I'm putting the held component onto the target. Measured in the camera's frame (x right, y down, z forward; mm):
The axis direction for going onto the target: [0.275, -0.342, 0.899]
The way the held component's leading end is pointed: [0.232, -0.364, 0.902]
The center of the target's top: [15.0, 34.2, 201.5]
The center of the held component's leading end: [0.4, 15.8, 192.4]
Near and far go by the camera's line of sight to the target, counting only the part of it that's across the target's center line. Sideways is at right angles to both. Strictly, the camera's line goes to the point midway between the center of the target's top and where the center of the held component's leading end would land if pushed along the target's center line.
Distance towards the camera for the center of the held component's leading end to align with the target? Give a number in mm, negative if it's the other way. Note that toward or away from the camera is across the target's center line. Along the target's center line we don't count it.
-13.3

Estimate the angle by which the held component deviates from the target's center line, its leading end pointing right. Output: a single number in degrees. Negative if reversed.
-3

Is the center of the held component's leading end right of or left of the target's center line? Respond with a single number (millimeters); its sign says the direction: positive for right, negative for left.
-20.6
